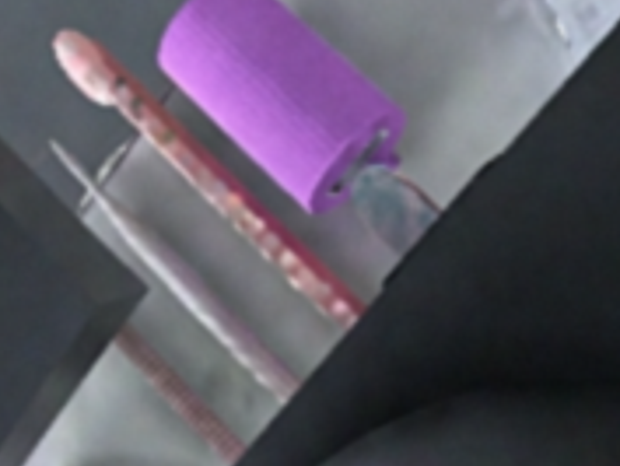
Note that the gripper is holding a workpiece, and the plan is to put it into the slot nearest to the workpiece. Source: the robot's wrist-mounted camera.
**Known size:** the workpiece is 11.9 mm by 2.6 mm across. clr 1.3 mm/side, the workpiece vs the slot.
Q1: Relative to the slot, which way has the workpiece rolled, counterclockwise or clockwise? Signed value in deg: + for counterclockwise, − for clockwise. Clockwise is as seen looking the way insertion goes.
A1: 12.3
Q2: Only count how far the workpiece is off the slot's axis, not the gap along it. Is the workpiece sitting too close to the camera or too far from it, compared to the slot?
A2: Too close
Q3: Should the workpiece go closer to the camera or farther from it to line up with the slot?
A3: Farther
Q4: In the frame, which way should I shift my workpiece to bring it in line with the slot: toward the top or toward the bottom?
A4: top
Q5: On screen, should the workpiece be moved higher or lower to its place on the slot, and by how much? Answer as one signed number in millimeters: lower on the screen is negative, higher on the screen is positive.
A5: +2 mm
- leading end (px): (356, 173)
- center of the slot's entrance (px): (358, 163)
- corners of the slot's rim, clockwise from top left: (379, 131), (388, 134), (338, 193), (328, 193)
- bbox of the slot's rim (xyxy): [328, 131, 388, 193]
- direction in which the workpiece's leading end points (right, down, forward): [-0.72, -0.68, 0.14]
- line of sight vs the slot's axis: 73.3 degrees
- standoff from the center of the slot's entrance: 2 mm
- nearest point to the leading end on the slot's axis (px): (367, 172)
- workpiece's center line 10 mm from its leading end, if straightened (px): (396, 211)
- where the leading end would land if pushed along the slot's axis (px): (346, 164)
